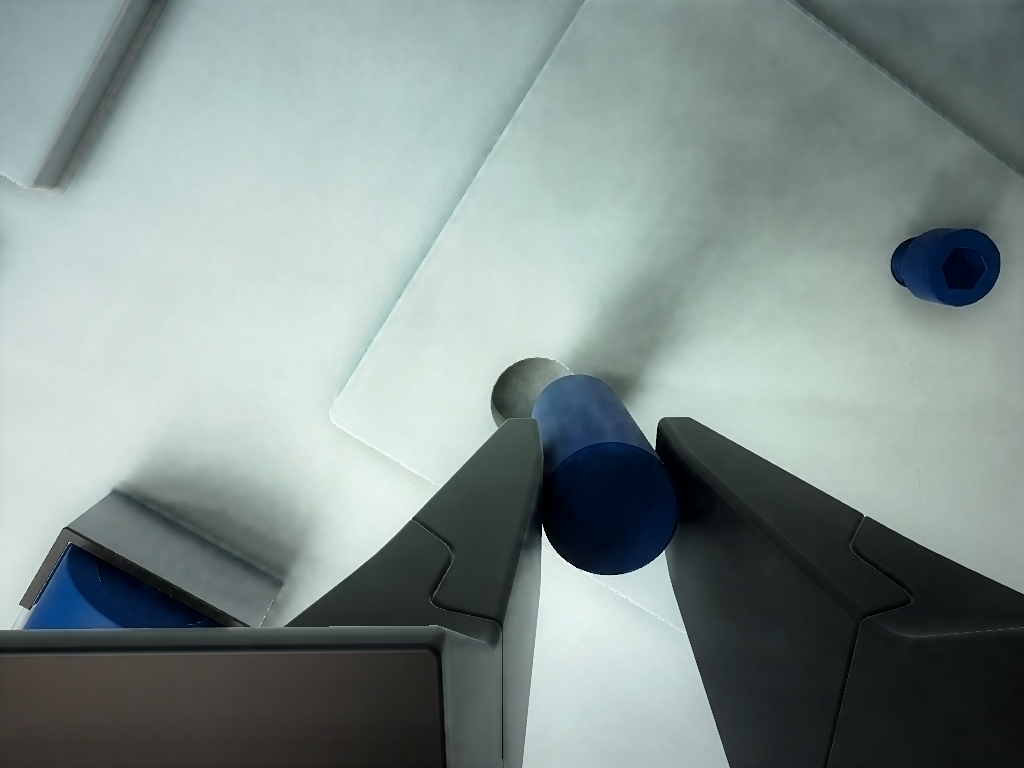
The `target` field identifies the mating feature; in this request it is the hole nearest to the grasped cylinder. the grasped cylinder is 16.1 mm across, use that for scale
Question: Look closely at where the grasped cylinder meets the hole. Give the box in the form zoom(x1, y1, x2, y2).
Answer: zoom(470, 300, 730, 560)
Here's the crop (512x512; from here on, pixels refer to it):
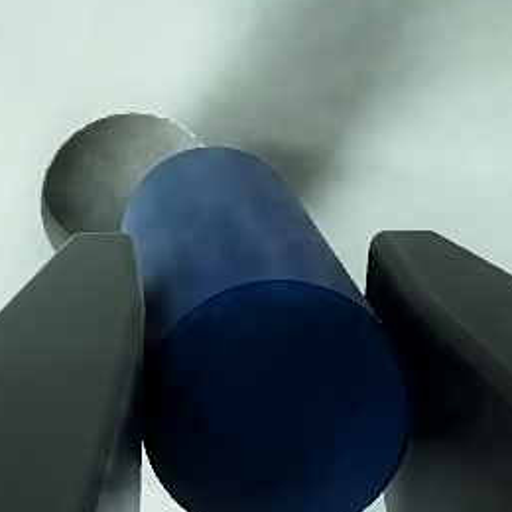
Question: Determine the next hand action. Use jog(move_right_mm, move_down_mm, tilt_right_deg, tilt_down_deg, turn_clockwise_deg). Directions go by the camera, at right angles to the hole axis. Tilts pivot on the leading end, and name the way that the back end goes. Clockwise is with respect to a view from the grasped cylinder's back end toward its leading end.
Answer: jog(-6.5, -1.2, 3, 2, 0)
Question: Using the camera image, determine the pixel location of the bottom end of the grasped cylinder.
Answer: [211, 235]
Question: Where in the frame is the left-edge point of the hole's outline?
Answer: [41, 203]
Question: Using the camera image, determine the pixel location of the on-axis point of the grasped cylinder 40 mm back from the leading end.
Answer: [260, 369]
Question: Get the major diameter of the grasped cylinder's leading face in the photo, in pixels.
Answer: 182 px
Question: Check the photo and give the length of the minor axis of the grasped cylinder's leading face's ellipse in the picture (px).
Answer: 176 px
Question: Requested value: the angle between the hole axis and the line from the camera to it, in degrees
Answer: 14°
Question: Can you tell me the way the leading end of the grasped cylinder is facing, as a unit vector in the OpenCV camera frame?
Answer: [0.00, -0.17, 0.99]
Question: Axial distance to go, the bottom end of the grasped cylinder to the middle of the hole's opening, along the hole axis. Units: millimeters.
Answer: Unclear when looking along the axis: roughly 0 to 13 mm. A look from the side would help.
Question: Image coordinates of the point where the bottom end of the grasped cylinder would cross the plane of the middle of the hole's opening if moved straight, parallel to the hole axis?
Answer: [201, 214]
